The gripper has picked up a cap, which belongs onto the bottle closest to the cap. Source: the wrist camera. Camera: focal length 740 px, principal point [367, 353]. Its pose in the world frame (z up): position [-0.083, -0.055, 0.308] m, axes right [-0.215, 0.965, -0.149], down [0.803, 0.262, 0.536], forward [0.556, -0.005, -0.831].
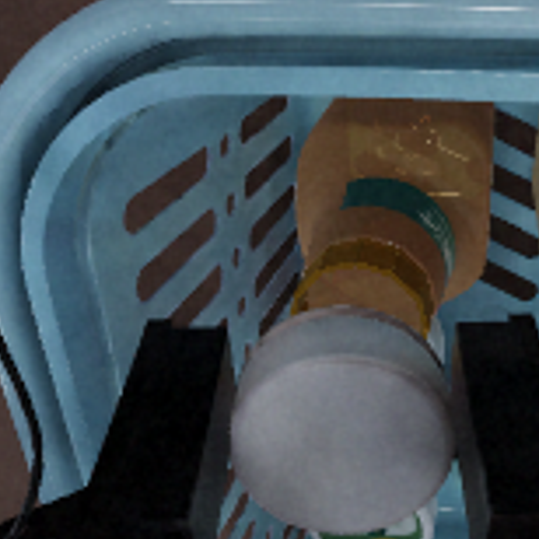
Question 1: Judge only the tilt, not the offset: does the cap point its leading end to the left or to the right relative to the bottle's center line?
left
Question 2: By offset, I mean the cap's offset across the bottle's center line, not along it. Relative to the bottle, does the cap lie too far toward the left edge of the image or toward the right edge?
It lies too far toward the right edge.
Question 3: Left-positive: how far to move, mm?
1.3 mm
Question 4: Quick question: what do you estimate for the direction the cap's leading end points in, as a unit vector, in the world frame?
[0.06, -0.16, -0.99]
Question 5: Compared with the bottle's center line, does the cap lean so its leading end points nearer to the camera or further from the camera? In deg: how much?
further, 4.1 deg
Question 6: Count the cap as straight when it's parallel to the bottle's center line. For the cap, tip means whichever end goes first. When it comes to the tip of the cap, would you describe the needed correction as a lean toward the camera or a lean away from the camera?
Toward
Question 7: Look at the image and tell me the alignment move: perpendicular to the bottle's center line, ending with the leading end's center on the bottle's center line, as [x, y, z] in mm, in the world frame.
[6.4, -1.6, 0.0]
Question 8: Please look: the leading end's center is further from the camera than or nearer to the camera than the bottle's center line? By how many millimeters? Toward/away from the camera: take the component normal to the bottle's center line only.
nearer, 6.4 mm
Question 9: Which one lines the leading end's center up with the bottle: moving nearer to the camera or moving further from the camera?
further
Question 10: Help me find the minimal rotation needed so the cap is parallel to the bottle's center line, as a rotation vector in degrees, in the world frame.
[9, 4, 0]
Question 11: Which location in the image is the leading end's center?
[343, 397]
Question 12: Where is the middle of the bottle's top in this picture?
[358, 326]
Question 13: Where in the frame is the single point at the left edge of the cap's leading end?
[239, 374]
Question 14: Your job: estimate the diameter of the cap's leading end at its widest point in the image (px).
209 px
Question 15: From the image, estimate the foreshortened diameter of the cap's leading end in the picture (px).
172 px
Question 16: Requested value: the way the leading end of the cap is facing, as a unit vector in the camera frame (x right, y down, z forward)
[-0.02, -0.52, 0.86]
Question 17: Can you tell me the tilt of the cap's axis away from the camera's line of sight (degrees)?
34.6 deg
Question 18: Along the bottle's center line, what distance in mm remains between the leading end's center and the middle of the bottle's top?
35.7 mm
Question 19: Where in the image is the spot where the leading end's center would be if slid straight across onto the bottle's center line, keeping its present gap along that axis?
[328, 420]
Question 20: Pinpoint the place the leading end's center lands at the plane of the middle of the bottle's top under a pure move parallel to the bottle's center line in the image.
[371, 305]
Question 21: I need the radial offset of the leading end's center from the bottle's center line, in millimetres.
6.6 mm
